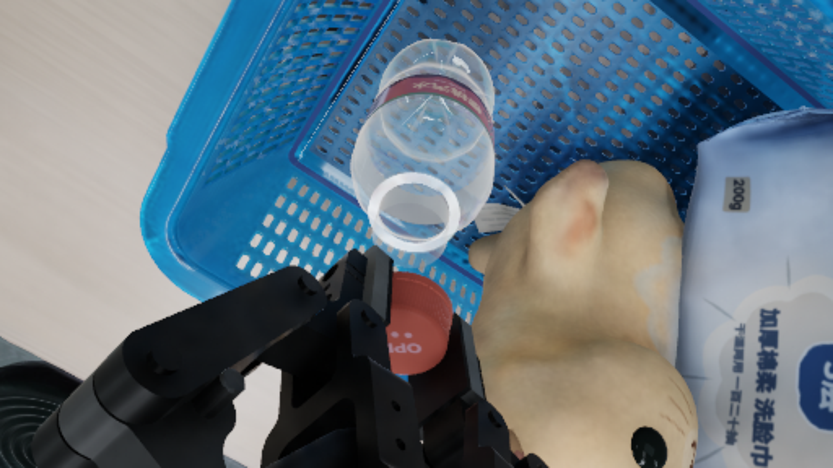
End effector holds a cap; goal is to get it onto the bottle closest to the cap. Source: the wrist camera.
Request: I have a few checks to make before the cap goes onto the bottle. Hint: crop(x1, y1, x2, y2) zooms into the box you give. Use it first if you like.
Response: crop(270, 150, 560, 440)
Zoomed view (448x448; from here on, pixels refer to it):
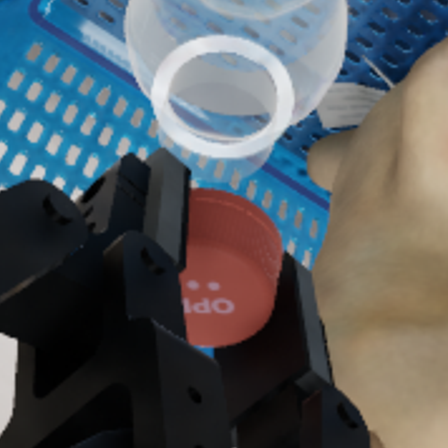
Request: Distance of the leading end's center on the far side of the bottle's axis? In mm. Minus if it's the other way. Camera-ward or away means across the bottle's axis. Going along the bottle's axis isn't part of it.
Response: 12
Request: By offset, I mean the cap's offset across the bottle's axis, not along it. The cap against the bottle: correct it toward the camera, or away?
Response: toward the camera
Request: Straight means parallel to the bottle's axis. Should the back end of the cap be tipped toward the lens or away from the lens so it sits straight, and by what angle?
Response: Toward the lens, 6°
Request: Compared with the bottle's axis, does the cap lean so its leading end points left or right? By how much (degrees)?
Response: 2 degrees right
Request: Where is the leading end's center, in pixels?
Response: (210, 244)
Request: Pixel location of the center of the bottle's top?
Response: (222, 101)
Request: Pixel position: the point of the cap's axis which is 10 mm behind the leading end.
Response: (202, 279)
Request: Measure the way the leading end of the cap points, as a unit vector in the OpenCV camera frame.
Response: [0.14, -0.58, 0.80]
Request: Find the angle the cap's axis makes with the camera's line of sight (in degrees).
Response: 43
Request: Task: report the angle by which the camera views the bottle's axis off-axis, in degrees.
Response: 29
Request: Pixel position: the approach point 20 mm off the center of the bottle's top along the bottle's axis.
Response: (213, 146)
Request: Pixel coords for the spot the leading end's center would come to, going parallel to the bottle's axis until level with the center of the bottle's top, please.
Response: (227, 146)
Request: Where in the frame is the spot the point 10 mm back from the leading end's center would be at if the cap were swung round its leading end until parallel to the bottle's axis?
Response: (204, 276)
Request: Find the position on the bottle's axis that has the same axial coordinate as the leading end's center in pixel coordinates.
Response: (203, 194)
